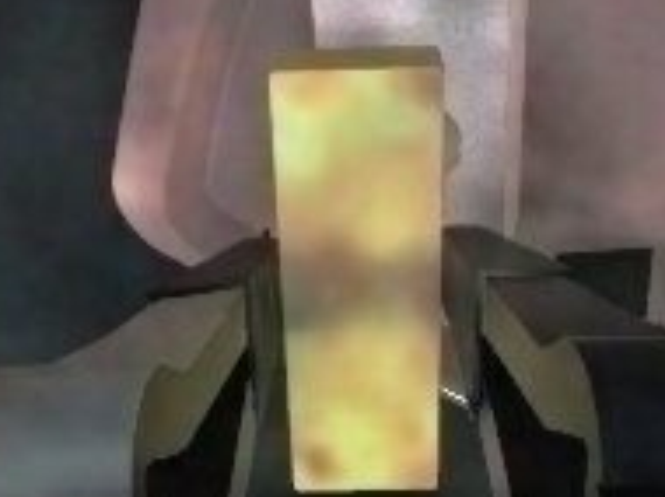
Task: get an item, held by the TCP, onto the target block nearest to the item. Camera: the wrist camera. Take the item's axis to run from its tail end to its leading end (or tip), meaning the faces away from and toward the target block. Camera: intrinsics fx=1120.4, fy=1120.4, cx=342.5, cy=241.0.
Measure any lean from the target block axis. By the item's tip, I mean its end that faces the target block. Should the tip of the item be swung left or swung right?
It should be swung right.
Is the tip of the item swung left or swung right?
It's swung left.
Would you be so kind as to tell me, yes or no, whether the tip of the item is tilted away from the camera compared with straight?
Yes
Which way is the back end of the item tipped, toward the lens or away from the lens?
Toward the lens
